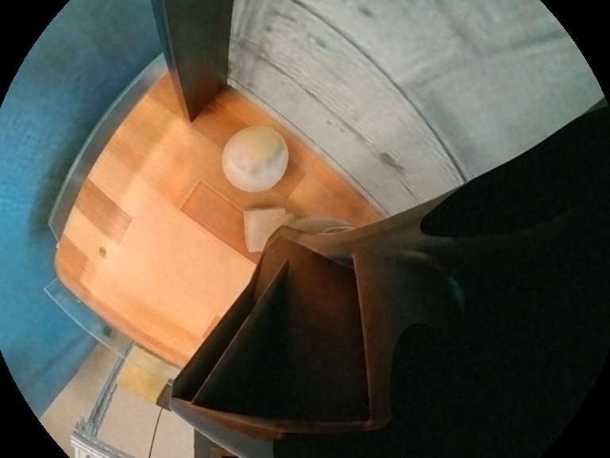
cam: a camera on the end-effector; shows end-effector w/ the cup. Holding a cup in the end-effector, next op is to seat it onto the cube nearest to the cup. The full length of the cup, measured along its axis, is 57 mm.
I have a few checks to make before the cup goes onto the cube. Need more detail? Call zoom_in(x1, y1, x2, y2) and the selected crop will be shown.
zoom_in(230, 170, 350, 290)
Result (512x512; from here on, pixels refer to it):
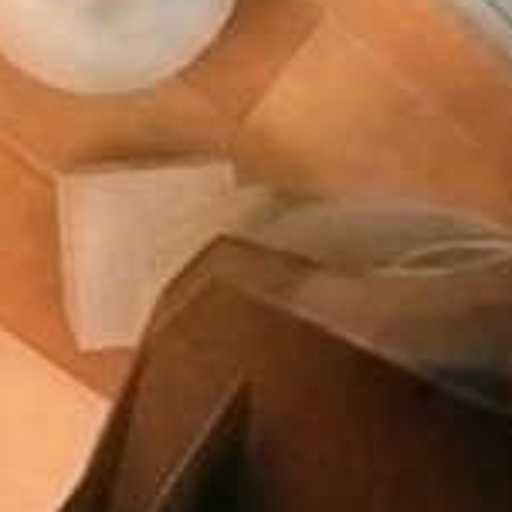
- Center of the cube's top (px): (155, 256)
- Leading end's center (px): (266, 319)
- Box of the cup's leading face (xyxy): [131, 183, 390, 445]
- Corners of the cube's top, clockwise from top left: (65, 172), (235, 163), (241, 336), (75, 350)
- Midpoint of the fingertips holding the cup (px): (375, 360)
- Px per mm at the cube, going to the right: 6.0
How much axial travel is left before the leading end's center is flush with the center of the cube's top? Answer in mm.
Unclear from nearly end-on: roughly 13 to 30 mm. A side view would settle it.
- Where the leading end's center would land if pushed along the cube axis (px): (235, 297)
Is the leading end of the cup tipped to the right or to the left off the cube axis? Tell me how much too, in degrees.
3.0° left
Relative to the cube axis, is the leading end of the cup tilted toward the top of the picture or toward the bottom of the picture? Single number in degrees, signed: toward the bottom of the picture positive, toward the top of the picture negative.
-4.3
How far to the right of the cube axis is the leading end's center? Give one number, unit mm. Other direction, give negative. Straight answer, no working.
13.5
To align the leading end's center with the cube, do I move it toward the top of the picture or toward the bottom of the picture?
Up
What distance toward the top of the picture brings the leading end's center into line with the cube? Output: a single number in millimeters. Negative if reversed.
7.5
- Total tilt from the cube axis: 5.2°
